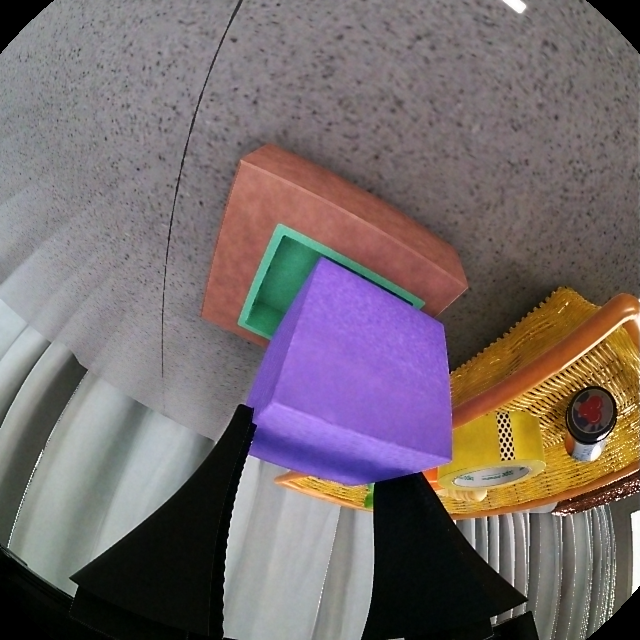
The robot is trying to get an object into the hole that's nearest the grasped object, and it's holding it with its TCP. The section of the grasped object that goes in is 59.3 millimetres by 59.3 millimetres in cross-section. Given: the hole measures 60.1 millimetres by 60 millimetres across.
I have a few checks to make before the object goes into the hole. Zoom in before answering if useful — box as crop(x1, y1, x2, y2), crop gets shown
crop(160, 160, 550, 550)
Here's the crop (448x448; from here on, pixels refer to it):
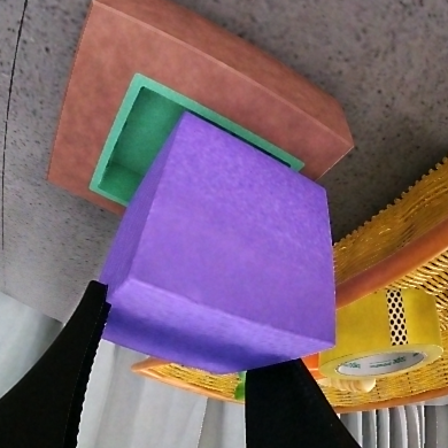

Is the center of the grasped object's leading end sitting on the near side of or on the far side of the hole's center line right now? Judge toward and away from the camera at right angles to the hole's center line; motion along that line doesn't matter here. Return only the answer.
Far side

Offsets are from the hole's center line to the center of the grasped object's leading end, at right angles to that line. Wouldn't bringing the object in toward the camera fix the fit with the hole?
Yes

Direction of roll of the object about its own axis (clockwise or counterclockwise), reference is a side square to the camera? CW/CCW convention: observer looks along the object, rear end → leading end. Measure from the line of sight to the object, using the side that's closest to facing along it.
Clockwise

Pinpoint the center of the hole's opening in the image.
x=183, y=177

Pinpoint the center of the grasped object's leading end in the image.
x=219, y=197

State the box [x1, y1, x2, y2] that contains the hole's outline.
[97, 84, 292, 240]

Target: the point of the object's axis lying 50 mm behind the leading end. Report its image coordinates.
x=197, y=317

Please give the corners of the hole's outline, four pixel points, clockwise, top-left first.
x=141, y=84, x=292, y=165, x=212, y=240, x=97, y=187

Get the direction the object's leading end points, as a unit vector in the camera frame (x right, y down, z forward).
[0.19, -0.71, 0.68]

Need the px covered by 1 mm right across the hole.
2.5

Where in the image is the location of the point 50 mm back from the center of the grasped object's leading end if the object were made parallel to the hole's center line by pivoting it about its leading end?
x=197, y=316

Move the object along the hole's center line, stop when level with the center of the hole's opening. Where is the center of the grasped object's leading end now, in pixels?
x=220, y=190
